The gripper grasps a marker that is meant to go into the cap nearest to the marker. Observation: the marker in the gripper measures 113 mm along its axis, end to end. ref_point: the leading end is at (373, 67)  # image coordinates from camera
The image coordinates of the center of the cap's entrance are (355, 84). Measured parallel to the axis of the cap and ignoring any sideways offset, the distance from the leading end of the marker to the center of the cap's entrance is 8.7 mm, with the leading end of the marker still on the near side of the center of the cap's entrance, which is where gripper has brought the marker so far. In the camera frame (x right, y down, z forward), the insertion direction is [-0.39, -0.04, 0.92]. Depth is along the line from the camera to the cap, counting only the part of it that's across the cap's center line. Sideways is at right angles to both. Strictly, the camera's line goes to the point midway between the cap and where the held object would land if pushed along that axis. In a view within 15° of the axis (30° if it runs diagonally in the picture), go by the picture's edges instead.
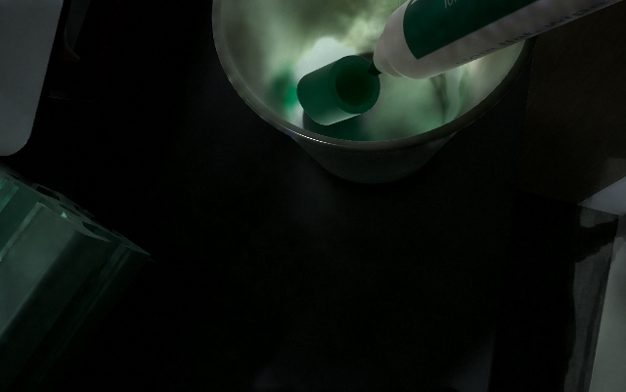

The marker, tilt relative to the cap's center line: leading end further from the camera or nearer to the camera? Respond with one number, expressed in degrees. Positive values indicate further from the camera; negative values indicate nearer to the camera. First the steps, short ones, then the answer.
Leading end at (373, 67)
30 mm back along its center line: (436, 33)
If it were straight, that would be at (445, 39)
The difference has a component of 6.8 px nearer to the camera
At about 3.95 px/mm, that's 6.8 / 3.95 = 1.7 mm
Its rear end leans asin(1.7 / 30) = 3° that way, so its leading end points further from the camera
Answer: 3
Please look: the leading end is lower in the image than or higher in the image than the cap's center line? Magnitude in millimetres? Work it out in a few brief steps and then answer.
Leading end at (373, 67), cap at (355, 84)
Gap along the axis ≈ 8.7 mm
Pushed straight in, it lands at (358, 74)
Its miss has a component of 8.9 px toward the top of the picture
Scale that way ≈ 3.65 px/mm
Offset = 8.9 / 3.65 = 2.4 mm
Answer: higher, 2.4 mm
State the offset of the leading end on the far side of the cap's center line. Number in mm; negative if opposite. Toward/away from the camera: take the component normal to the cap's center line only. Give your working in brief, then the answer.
Leading end at (373, 67), cap at (355, 84)
Gap along the axis ≈ 8.7 mm
Pushed straight in, it lands at (358, 74)
Its miss has a component of 5.9 px further from the camera
Scale that way ≈ 3.15 px/mm
Offset = 5.9 / 3.15 = 1.9 mm
Answer: 1.9
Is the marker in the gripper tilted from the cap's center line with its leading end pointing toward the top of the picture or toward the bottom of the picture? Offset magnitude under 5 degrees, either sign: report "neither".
neither
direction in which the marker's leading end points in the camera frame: [-0.31, -0.01, 0.95]
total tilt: 5 degrees
